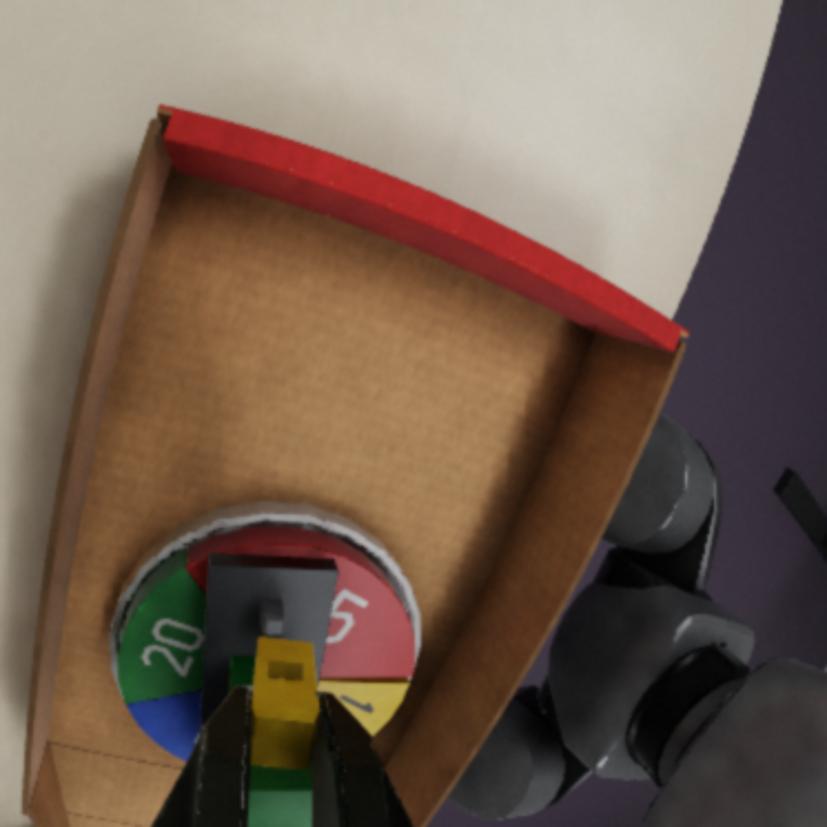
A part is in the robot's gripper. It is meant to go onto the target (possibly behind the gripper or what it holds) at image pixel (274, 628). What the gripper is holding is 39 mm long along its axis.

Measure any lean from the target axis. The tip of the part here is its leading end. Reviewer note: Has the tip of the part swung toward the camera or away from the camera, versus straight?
The tip has swung 13° away from the camera.
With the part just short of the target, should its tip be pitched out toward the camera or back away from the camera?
Out toward the camera
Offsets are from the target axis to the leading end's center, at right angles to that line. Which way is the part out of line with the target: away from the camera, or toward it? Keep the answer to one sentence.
It is out of line toward the camera.
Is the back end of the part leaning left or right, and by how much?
Left, 5°
